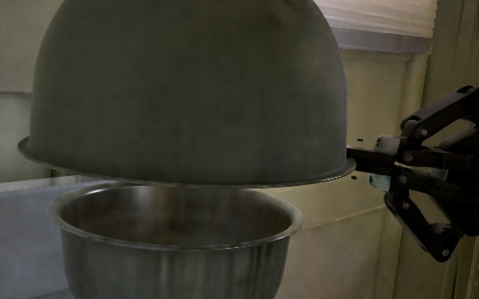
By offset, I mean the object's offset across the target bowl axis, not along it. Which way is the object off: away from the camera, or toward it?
toward

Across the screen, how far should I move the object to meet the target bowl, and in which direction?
7.0 mm to the left
